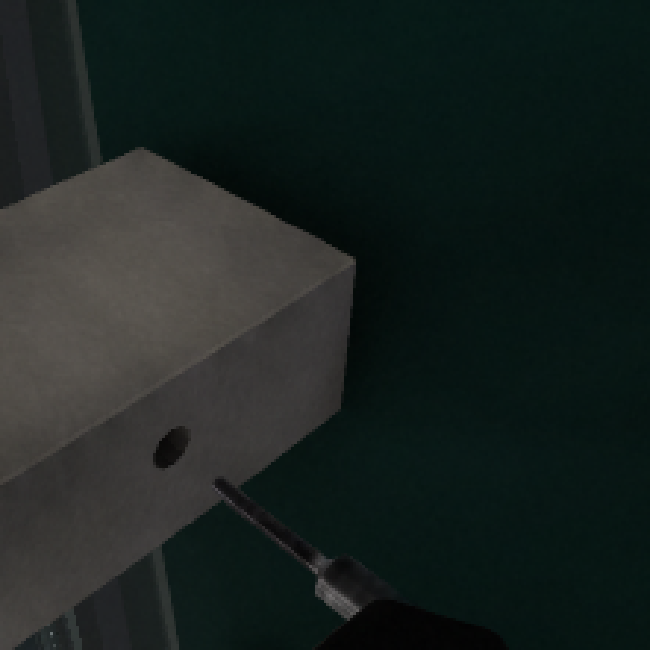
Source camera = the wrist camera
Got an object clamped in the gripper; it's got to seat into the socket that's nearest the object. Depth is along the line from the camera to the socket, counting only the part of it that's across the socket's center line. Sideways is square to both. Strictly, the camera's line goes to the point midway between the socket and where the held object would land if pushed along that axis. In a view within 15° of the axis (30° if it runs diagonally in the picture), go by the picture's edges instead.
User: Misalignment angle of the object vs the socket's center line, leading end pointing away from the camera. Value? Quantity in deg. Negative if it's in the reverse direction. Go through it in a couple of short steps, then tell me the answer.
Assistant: If it were straight, the object would be seen about 61° from end-on
It's seen about 61° from end-on
Its back end leans 61 - 61 = 0°
Final answer: 0
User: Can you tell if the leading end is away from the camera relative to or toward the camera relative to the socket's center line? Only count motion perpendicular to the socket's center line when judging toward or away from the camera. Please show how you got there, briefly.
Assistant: Leading end at [215, 482], socket at [172, 447]
Gap along the axis ≈ 9.4 mm
Pushed straight in, it lands at [164, 441]
Its miss has a component of 9.9 px toward the camera
Scale that way ≈ 4.22 px/mm
Offset = 9.9 / 4.22 = 2.3 mm
Final answer: toward
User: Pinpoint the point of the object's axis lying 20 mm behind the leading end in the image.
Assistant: [338, 579]
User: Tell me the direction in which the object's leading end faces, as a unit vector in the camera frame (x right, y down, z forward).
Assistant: [-0.69, -0.43, 0.58]
